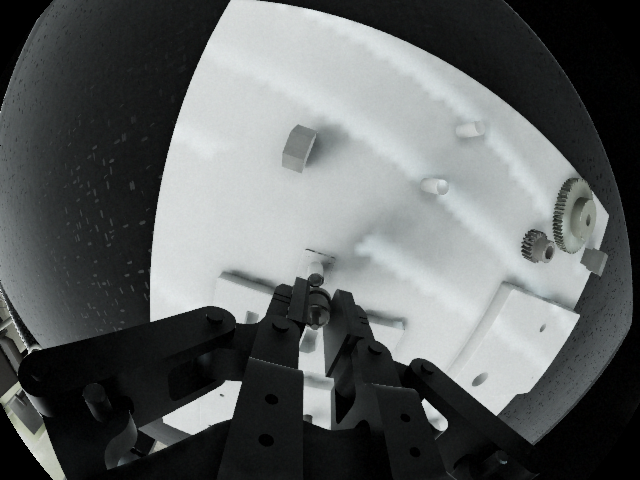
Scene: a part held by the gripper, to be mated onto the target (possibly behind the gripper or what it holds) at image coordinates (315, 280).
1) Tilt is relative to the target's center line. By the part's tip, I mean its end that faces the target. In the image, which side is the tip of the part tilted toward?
Right

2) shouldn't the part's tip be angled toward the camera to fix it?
no

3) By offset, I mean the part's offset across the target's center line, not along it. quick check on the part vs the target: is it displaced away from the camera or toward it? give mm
away from the camera, 9.4 mm

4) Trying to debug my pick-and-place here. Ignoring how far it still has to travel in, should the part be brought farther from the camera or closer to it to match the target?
Closer
